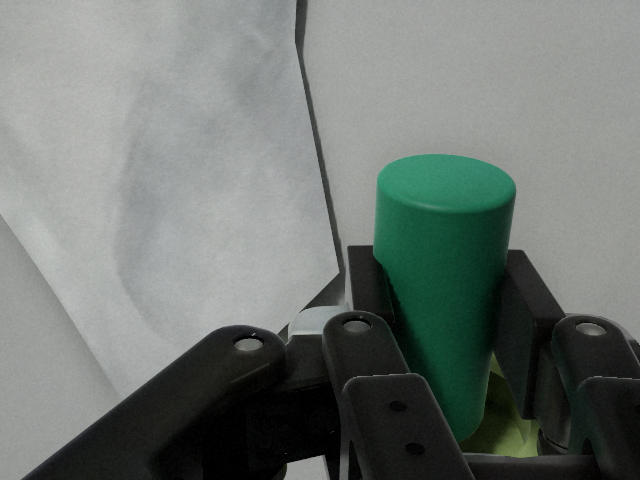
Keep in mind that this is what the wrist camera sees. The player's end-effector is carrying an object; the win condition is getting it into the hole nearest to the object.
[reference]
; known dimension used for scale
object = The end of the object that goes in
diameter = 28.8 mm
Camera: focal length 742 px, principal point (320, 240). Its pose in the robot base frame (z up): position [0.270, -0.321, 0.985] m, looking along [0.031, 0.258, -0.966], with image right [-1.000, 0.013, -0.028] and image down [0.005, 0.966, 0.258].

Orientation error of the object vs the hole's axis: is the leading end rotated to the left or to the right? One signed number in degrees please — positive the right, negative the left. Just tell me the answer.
1
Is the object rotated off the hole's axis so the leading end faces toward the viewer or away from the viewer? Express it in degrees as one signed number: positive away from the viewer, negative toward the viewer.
-8
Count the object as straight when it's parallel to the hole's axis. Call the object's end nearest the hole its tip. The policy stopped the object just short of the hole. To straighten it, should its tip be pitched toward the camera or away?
Its tip should be pitched away from the camera.
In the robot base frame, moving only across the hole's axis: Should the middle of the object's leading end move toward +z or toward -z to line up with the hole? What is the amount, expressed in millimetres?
0 mm
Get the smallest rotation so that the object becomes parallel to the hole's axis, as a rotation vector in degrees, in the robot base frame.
[-8, 0, 1]
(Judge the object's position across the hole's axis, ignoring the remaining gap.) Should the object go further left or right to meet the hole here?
right
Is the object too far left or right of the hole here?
left
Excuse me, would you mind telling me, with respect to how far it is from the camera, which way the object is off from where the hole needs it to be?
Too near the camera
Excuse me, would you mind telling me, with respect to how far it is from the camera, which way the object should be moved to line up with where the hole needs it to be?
Farther from the camera
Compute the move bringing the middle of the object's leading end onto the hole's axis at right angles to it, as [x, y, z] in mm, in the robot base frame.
[-9.8, 0.0, -0.5]
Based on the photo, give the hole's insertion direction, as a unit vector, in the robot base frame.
[0.01, 0.93, -0.37]
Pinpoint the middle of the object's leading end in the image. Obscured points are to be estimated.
(423, 407)
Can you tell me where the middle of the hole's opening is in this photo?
(462, 411)
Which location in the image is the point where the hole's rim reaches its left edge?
(395, 400)
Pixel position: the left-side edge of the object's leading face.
(365, 398)
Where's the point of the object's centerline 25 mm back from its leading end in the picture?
(431, 323)
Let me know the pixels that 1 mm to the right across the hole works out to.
4.1
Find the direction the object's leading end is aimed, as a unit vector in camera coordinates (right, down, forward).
[-0.01, 0.88, 0.47]
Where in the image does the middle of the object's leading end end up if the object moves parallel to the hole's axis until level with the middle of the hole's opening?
(422, 412)
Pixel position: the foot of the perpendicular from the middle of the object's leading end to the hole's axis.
(463, 406)
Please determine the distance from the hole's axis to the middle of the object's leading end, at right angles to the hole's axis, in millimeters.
10
